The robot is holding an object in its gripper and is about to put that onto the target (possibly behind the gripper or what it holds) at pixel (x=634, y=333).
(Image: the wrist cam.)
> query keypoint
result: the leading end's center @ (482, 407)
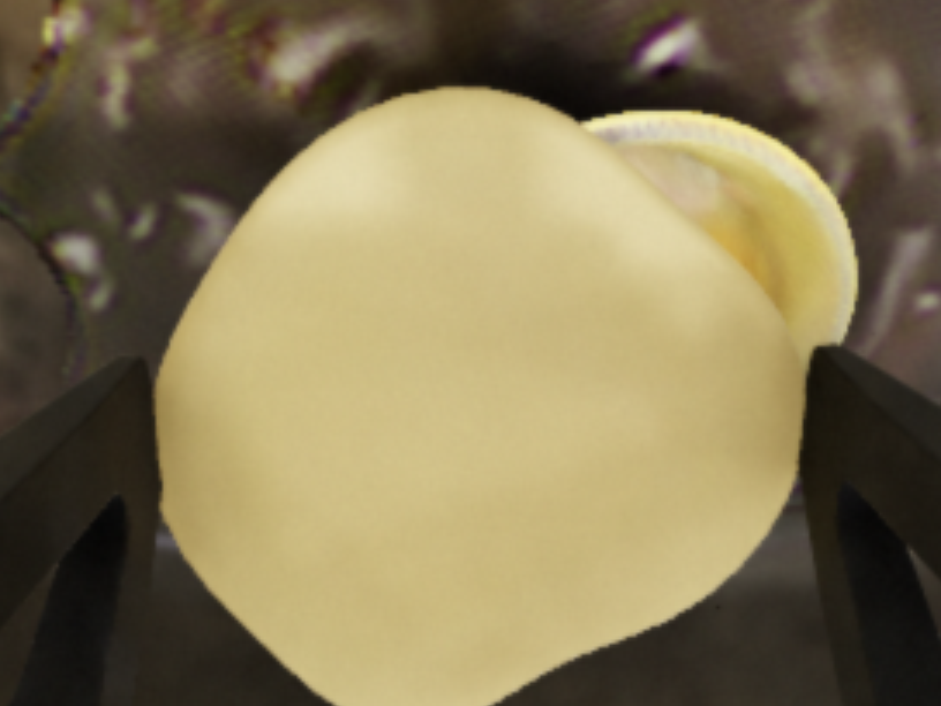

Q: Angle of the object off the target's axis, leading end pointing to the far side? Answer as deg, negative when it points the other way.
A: 11
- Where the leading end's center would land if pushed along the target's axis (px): (476, 345)
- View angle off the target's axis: 40°
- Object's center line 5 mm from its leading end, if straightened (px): (485, 439)
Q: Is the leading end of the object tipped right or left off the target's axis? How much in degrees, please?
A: 1° right
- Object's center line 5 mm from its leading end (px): (482, 432)
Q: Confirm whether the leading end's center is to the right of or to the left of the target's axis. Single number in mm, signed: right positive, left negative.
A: -17.7
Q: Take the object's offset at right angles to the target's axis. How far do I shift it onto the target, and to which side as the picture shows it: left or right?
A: 17.7 mm to the right
